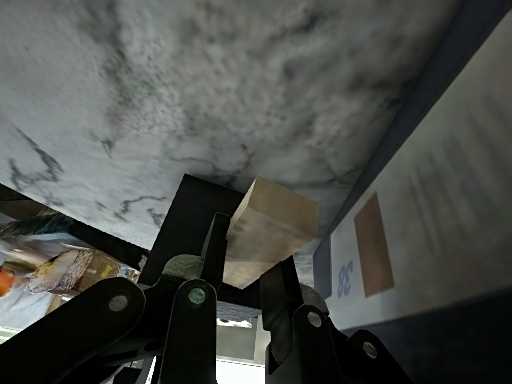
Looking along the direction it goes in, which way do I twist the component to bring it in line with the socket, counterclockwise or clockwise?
Twist it 8° counterclockwise.
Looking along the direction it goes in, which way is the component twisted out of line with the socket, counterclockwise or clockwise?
It's twisted 8° clockwise out of line.
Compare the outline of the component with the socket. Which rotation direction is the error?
Clockwise
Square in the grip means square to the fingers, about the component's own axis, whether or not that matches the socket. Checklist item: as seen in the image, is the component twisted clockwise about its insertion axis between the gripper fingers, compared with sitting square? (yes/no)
Yes
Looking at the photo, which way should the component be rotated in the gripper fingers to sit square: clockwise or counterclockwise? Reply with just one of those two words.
counterclockwise
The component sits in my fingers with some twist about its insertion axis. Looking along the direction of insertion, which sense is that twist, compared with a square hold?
Clockwise
